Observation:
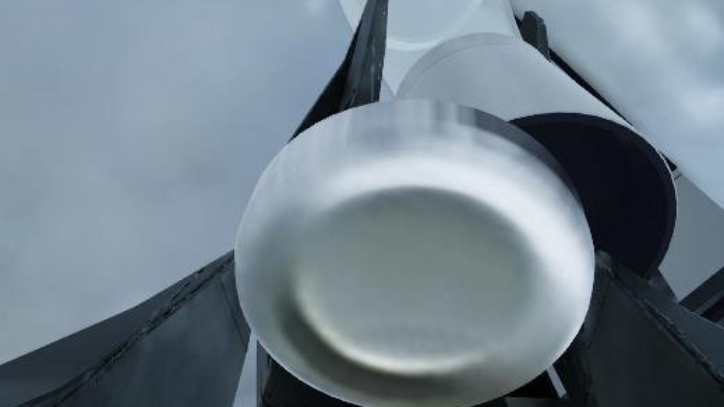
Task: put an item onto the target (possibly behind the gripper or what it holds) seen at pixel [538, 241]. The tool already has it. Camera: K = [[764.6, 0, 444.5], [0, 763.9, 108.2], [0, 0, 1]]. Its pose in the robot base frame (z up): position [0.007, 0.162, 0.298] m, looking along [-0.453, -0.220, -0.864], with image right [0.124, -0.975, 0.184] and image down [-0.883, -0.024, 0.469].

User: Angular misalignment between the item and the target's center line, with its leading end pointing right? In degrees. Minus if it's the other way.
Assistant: 10
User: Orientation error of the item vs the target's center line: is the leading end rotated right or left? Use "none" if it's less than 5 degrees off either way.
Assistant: right
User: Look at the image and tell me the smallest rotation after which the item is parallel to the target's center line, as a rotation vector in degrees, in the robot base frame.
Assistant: [10, 1, 0]
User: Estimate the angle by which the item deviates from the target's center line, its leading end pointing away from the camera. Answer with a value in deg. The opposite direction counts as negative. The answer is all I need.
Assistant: 3
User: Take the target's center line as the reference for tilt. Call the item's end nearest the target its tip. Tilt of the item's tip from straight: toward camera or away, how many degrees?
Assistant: Away, 3°
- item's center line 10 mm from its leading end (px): x=414, y=284
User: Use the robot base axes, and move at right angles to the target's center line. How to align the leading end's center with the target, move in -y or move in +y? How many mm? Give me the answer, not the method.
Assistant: 27.5 mm -y
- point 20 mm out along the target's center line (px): x=569, y=307
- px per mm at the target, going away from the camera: 3.6
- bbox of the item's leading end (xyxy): [245, 100, 586, 369]
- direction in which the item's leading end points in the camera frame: [0.00, -0.48, 0.88]
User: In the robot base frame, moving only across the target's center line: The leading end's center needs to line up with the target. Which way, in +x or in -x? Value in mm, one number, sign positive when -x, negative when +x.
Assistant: 4.1
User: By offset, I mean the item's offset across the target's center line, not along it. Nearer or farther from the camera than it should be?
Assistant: nearer
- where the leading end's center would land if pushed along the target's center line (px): x=411, y=226
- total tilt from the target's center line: 10 degrees
